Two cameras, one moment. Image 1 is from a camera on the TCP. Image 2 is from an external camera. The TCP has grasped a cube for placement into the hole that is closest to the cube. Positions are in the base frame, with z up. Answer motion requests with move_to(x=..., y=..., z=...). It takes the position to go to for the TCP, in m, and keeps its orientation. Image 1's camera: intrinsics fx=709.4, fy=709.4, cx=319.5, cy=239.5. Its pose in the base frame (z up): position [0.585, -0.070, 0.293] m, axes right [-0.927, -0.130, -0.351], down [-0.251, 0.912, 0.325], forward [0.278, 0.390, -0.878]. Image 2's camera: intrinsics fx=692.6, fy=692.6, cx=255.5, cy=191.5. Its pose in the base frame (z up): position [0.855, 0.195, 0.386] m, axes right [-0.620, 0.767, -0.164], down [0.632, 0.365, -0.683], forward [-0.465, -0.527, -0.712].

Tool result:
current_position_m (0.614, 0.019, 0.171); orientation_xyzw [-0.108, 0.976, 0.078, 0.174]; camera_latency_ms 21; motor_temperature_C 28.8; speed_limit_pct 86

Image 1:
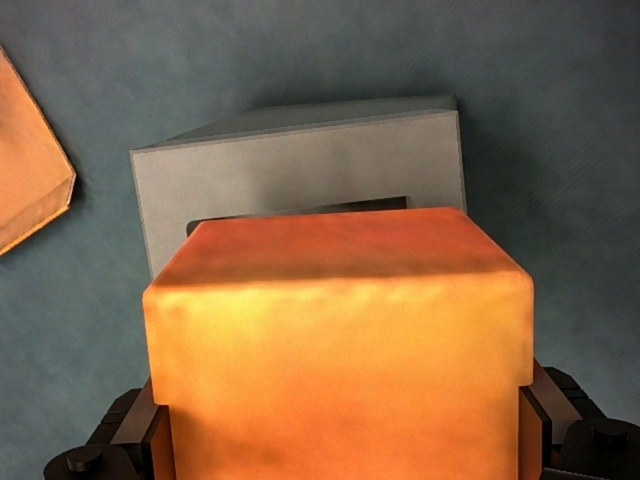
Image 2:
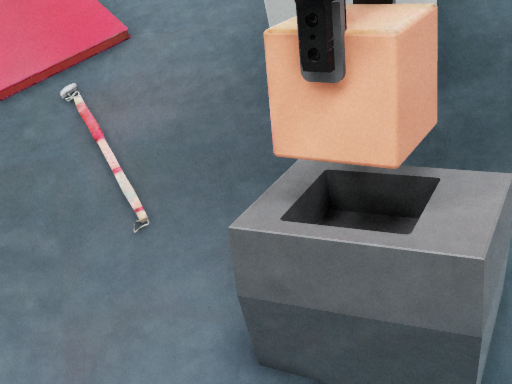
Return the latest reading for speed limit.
86%
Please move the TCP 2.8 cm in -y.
move_to(x=0.614, y=-0.009, z=0.171)
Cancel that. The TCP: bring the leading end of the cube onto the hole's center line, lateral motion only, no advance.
move_to(x=0.619, y=0.024, z=0.174)
